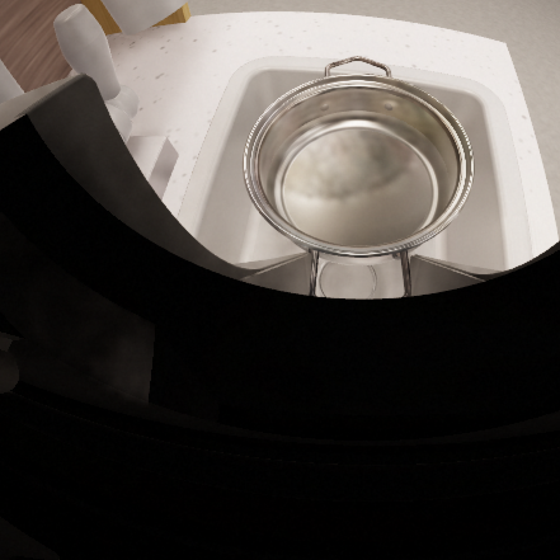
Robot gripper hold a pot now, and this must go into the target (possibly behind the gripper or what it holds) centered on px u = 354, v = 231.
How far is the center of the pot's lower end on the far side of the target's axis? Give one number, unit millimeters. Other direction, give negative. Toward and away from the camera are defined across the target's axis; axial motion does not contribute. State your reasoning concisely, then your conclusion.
Bottom at [357, 185], target at [354, 231]
Gap along the axis ≈ 3.7 mm
Pushed straight in, it lands at [357, 189]
Its miss has a component of 42.0 px away from the camera
Scale that way ≈ 1.78 px/mm
Offset = 42.0 / 1.78 = 23.6 mm
=> 23.6

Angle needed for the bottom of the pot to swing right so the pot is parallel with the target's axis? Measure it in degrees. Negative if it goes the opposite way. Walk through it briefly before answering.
Bottom at [357, 185]
30 mm back along its center line: [358, 147]
If it were straight, that would be at [363, 147]
The difference has a component of 4.3 px left
At about 2.37 px/mm, that's 4.3 / 2.37 = 1.8 mm
Its back end leans asin(1.8 / 30) = 3° that way, so its bottom points right
=> -3

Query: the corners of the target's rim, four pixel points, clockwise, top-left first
[250, 66], [482, 91], [507, 491], [152, 459]

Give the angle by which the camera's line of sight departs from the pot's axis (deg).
33 deg

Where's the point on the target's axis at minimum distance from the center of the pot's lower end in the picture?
[355, 228]
